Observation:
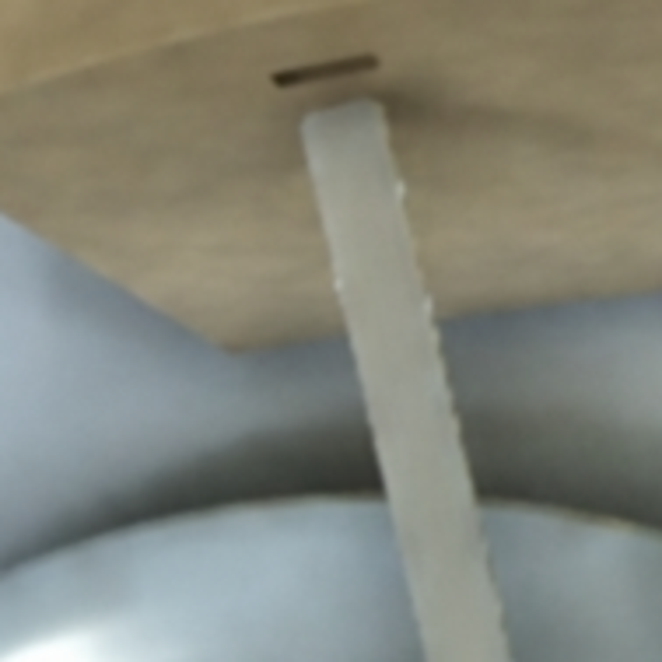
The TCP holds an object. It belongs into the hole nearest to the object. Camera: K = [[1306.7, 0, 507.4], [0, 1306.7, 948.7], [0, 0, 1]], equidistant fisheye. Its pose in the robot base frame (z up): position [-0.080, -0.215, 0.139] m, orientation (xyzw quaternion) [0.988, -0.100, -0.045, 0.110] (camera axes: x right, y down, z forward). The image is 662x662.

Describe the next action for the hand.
Tilt the object's back end 6° left and 6° toward the camera, pivoting on its leading end. Shift the object 0.6 mm left and 4.3 mm toward the camera. Then slide it straight in.
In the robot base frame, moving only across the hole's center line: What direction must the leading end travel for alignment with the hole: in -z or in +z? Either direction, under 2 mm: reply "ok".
+z
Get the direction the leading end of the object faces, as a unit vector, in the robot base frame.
[0.00, 0.99, 0.12]
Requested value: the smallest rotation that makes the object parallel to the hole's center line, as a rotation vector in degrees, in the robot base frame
[-7, 1, -5]
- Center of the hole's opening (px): (325, 70)
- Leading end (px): (339, 108)
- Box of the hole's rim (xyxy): [268, 53, 382, 88]
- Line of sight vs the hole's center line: 63°
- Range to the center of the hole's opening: 8.4 cm
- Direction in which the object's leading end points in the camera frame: [-0.21, -0.92, -0.32]
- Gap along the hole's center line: 0.8 mm
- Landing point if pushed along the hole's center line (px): (338, 98)
